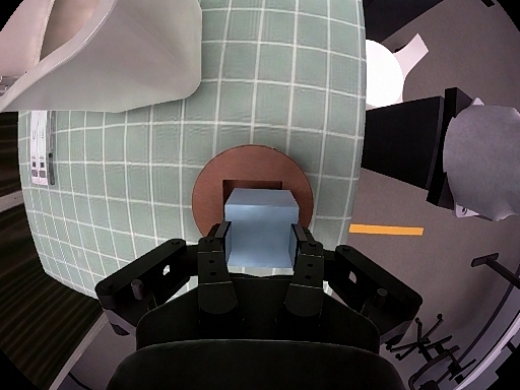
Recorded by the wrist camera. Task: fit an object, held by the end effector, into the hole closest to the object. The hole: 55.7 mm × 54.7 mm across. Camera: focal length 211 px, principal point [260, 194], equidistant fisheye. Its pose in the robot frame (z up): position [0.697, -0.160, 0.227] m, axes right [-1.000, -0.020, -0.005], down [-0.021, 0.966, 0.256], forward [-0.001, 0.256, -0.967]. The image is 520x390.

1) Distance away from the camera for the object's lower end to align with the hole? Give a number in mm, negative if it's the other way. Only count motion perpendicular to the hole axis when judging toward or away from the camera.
-4.7
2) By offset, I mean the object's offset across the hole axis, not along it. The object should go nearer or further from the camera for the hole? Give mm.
Nearer, 4.7 mm.
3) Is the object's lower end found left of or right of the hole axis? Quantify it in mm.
right, 9.0 mm
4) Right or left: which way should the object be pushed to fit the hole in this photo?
It should be pushed to the left.
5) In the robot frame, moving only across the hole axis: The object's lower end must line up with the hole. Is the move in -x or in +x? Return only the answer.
+x
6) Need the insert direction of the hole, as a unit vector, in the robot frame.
[0.00, 0.00, -1.00]
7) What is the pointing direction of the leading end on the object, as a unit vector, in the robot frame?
[0.00, 0.01, -1.00]
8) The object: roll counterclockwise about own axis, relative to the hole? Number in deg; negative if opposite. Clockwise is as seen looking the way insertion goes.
0
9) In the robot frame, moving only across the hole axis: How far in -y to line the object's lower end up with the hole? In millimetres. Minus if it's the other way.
5.1
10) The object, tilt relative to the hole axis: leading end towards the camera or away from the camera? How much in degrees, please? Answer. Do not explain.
0°
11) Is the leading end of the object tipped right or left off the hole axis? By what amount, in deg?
0°
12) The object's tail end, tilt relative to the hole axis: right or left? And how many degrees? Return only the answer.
0°
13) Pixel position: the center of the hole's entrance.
[251, 208]
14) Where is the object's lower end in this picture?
[261, 214]
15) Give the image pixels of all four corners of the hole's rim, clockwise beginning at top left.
[222, 179], [282, 181], [279, 235], [223, 233]
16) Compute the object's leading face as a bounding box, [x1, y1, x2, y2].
[234, 187, 290, 239]
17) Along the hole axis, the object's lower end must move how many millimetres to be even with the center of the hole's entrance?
Hard to tell at this size: about 0 to 21 mm. A closer look would help.
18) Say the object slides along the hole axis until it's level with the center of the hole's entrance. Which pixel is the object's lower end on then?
[261, 213]
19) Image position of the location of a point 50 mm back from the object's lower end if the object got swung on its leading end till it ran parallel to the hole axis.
[261, 238]
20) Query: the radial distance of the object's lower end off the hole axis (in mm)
10.2 mm
